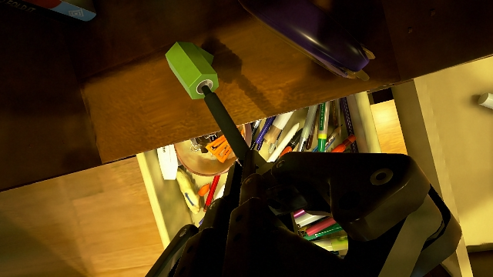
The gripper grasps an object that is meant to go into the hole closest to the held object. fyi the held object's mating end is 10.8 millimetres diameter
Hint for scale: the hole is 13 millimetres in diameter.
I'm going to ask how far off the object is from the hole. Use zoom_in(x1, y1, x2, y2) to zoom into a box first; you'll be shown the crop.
zoom_in(170, 60, 270, 160)
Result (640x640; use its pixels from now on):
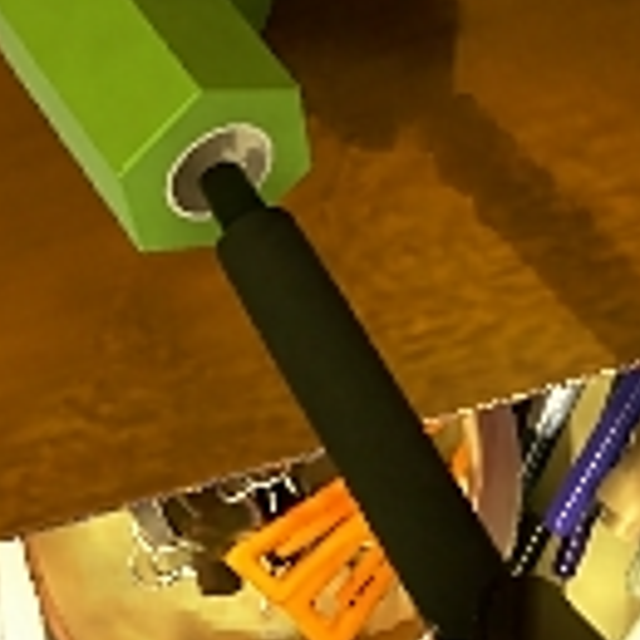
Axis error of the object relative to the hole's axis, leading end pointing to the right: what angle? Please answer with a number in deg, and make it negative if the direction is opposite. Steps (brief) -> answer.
Leading end at (219, 177)
50 mm back along its center line: (413, 505)
If it were straight, that would be at (447, 481)
The difference has a component of 41.0 px to the left
At about 9.33 px/mm, that's 41.0 / 9.33 = 4.4 mm
Its back end leans asin(4.4 / 50) = 5° that way, so its leading end points to the right
Answer: 5
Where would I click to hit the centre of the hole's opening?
(220, 172)
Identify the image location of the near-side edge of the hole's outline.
(198, 144)
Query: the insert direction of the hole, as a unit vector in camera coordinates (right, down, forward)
[-0.55, -0.73, 0.40]
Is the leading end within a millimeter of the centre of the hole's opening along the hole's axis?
Yes
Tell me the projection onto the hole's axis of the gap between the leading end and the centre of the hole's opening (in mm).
0.5
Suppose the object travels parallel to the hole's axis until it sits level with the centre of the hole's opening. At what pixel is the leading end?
(217, 174)
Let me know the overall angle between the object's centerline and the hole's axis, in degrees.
5
